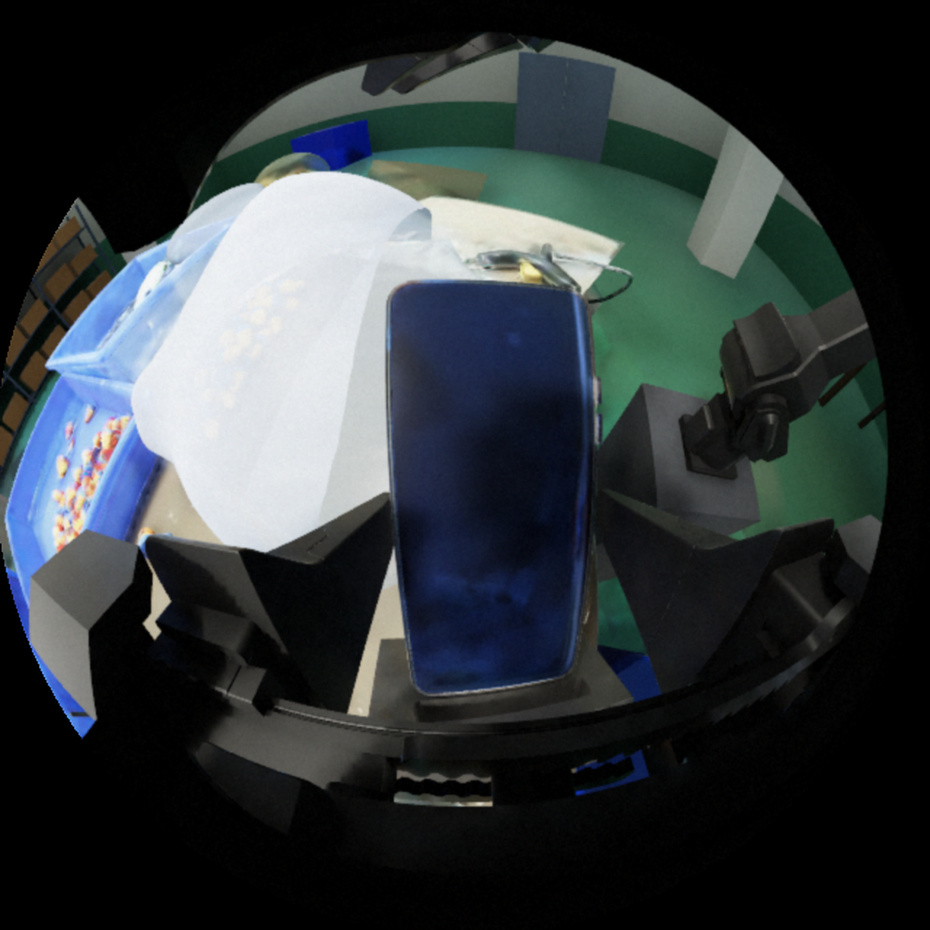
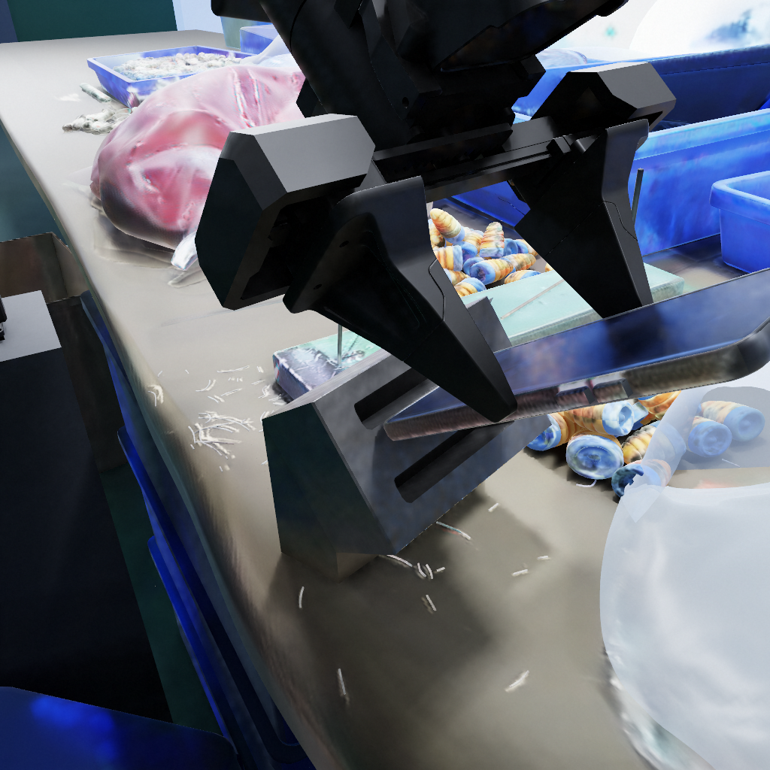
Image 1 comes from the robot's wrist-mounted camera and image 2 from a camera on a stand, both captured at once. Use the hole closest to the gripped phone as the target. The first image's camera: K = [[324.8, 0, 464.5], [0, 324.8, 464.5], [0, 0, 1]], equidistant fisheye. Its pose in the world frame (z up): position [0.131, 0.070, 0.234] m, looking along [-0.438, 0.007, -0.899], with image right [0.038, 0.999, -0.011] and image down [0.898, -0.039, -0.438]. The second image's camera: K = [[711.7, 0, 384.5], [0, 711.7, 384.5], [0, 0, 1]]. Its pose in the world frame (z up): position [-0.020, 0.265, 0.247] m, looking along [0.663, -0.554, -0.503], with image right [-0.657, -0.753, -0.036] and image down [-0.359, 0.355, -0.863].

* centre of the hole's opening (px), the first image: (504, 702)
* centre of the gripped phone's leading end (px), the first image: (495, 685)
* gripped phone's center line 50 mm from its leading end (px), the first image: (498, 589)
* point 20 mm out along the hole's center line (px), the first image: (505, 669)
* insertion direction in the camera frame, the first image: [0.04, 0.99, 0.12]
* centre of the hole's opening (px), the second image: (422, 377)
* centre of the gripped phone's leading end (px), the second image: (437, 396)
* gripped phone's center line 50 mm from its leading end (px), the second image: (516, 376)
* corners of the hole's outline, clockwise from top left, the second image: (352, 405), (471, 329), (484, 354), (367, 433)
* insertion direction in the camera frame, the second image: [-0.53, 0.17, 0.83]
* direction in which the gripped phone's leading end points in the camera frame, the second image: [-0.52, 0.16, 0.84]
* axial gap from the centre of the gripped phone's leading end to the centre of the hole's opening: 1 mm
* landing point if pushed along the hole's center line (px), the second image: (436, 396)
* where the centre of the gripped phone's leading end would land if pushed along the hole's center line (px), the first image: (495, 687)
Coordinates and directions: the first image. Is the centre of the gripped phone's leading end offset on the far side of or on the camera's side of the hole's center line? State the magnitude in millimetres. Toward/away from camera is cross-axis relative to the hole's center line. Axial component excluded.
far side, 10 mm
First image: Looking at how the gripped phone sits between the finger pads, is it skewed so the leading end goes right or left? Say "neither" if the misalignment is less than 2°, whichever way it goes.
neither
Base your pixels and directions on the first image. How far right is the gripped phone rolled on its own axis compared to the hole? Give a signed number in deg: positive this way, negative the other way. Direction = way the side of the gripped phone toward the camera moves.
-1
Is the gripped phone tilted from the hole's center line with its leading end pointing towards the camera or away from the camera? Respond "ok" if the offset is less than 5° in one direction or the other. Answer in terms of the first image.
ok
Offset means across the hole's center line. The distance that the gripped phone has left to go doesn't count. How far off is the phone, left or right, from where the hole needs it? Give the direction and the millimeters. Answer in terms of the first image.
4 mm left
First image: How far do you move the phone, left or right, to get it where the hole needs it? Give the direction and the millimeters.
4 mm right
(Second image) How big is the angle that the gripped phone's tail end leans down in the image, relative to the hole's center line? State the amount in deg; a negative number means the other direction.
0
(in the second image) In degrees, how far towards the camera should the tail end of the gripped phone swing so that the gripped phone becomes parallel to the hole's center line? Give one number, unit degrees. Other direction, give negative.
-1
